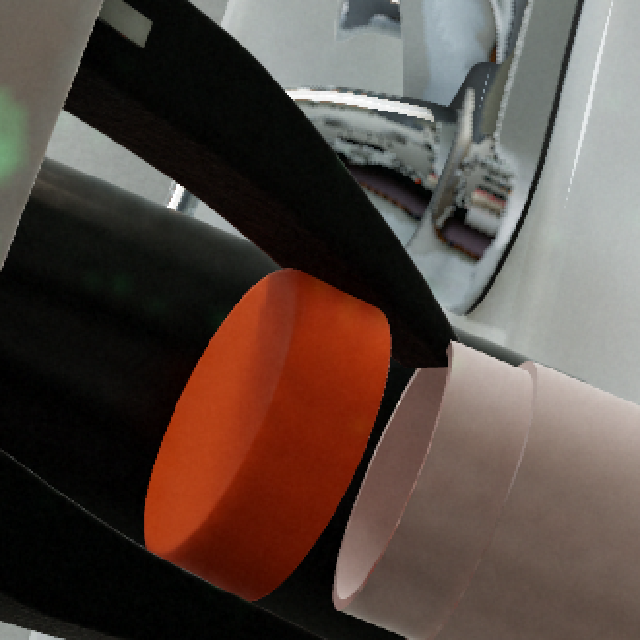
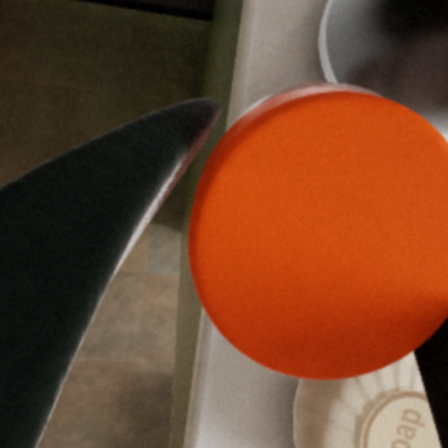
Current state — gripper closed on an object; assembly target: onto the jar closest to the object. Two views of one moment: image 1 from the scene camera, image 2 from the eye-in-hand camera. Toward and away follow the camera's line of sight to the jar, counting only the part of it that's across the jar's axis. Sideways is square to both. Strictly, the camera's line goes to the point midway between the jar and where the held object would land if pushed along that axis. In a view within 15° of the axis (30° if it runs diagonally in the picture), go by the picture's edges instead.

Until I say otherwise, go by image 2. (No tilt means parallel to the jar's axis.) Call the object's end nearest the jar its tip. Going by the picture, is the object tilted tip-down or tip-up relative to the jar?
tip-up
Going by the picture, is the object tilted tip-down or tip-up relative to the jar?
tip-up
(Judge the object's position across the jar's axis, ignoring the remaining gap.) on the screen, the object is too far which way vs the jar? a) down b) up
a
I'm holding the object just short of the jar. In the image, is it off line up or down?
down
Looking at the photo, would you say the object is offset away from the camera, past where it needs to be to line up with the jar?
No
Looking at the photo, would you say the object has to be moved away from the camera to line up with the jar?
Yes
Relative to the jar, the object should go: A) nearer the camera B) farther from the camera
B
